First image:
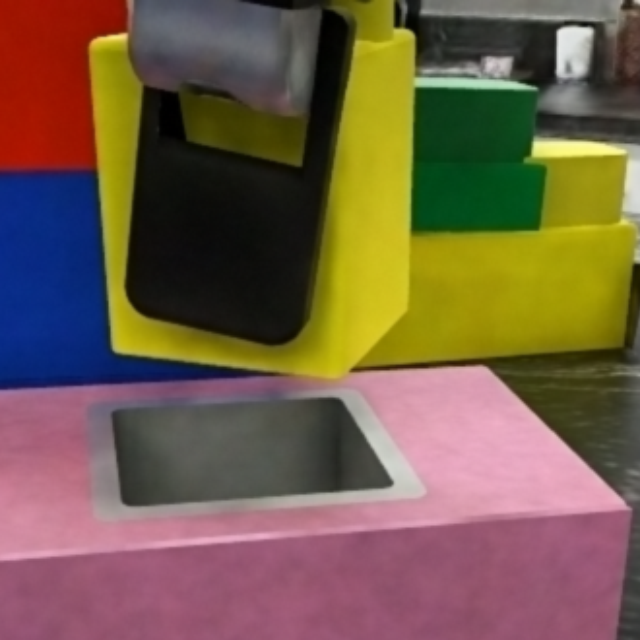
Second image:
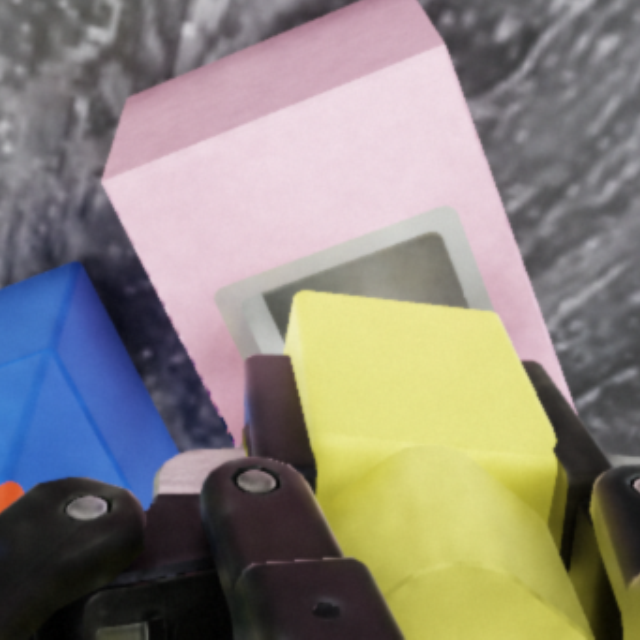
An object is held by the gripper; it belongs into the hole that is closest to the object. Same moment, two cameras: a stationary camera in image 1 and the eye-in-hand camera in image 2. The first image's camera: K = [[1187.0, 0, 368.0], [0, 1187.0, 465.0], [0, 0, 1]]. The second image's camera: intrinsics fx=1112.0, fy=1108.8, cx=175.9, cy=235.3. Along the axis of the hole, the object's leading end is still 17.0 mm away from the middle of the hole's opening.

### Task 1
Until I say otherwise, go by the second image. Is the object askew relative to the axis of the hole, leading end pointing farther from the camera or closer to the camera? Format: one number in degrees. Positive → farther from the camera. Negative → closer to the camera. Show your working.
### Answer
If it were straight, the object would be seen about 33° from end-on
It's seen about 34° from end-on
Its rear end leans 34 - 33 = 1° farther from the camera, so its leading end points closer to the camera
Answer: -1
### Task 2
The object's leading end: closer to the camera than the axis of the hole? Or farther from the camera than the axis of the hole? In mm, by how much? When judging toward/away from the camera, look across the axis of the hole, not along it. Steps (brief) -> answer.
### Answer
The second image: leading end at [378, 387], hole at [372, 350]
The first image: leading end at [267, 329], hole at [243, 445]
Let g be the gap along the axis, d the offset away from the second image's camera, and s the offset to the right in the second image
s ≈ -0.3 mm
In the second image it looks 5.8 mm out along the axis: 0.52 g + 0.86 d = 5.8
In the first image it looks 15.8 mm out along the axis: 0.93 g + 0.01 d - 0.38 s = 15.8
Solving: g = 16.9 mm, d = -3.5 mm
Answer: Closer, 3.5 mm
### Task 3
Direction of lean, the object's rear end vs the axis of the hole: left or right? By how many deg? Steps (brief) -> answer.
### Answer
Leading end at [378, 387]
50 mm back along its center line: [439, 623]
If it were straight, that would be at [426, 620]
The difference has a component of 11.3 px right
At about 8.72 px/mm, that's 11.3 / 8.72 = 1.3 mm
Its rear end leans asin(1.3 / 50) = 1° that way, so its leading end points left
Answer: Right, 1 degree
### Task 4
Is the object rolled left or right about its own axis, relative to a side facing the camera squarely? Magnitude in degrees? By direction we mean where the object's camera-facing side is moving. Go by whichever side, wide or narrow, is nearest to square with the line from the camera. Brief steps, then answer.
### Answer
Across its leading end, its midline runs from [278, 376] to [477, 398]
Square to the camera, that would run from [280, 410] to [479, 364]
So it's rolled about 23° right
Answer: Right, 23 degrees
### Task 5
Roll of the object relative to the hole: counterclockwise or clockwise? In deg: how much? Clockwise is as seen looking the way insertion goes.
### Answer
Clockwise, 31 degrees
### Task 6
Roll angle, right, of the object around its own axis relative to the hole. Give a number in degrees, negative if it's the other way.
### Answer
+31
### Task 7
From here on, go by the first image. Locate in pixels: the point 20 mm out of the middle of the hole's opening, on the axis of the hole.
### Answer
[241, 308]
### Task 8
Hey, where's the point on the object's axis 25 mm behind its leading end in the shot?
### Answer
[263, 141]
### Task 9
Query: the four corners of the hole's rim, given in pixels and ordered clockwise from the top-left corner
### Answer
[110, 409], [339, 396], [397, 487], [122, 507]
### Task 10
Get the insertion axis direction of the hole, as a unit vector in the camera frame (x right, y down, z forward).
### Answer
[-0.03, 0.92, 0.39]
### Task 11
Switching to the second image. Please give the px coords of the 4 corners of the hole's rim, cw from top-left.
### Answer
[237, 301], [439, 228], [504, 398], [313, 461]
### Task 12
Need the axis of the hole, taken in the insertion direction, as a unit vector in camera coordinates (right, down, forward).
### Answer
[0.05, -0.42, 0.91]
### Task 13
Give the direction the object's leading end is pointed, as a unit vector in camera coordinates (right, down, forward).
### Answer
[0.02, -0.43, 0.90]
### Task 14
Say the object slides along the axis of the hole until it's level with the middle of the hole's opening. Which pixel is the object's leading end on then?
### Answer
[367, 334]
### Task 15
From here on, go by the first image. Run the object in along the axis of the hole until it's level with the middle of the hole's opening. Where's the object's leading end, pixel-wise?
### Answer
[268, 444]
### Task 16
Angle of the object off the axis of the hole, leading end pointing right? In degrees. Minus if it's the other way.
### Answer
+1
